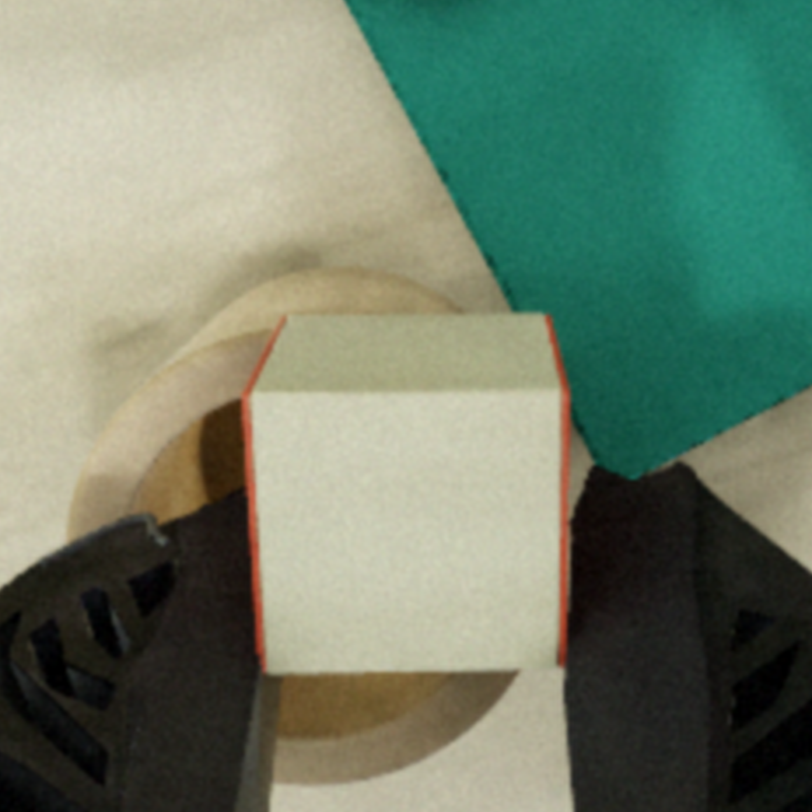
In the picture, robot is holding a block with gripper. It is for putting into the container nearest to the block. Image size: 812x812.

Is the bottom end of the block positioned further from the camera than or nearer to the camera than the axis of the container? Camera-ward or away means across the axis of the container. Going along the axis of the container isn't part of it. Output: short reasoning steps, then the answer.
Leading end at x=419, y=434, container at x=308, y=568
Gap along the axis ≈ 3.1 mm
Pushed straight in, it lands at x=419, y=428
Its miss has a component of 160.3 px nearer to the camera
Scale that way ≈ 8.07 px/mm
Offset = 160.3 / 8.07 = 19.9 mm
Answer: nearer

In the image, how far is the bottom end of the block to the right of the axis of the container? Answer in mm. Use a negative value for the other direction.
9.1

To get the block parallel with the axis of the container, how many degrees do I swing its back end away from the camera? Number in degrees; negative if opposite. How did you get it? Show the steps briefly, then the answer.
If it were straight, the block would be seen about 15° from end-on
It's seen about 20° from end-on
Its back end leans 20 - 15 = 5° further from the camera, so its leading end points nearer to the camera
Answer: -5

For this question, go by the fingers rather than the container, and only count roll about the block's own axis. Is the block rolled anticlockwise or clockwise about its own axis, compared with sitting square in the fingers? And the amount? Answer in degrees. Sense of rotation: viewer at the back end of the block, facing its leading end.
clockwise, 1°
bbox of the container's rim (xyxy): [122, 387, 493, 738]
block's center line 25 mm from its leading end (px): x=411, y=521
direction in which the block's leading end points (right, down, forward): [-0.04, -0.29, 0.96]
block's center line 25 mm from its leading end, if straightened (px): x=412, y=499
